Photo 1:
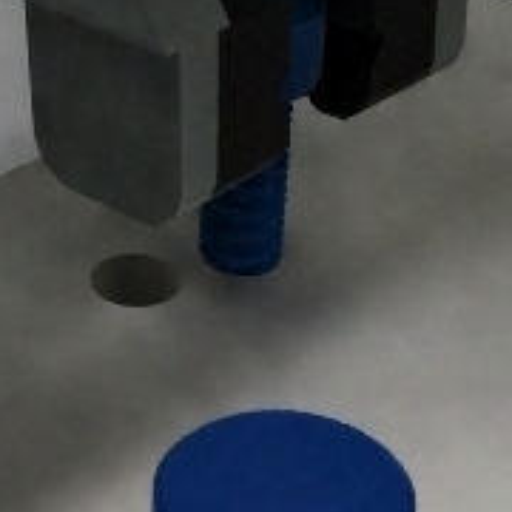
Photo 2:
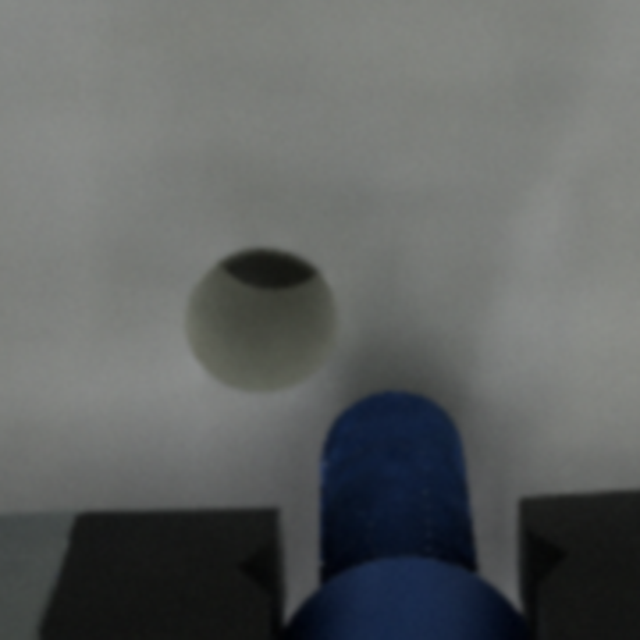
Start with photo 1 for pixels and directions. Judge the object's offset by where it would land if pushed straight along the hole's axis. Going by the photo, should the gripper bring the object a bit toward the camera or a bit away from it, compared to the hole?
A bit toward the camera, 1.0 mm.
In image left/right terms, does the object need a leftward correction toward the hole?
Yes
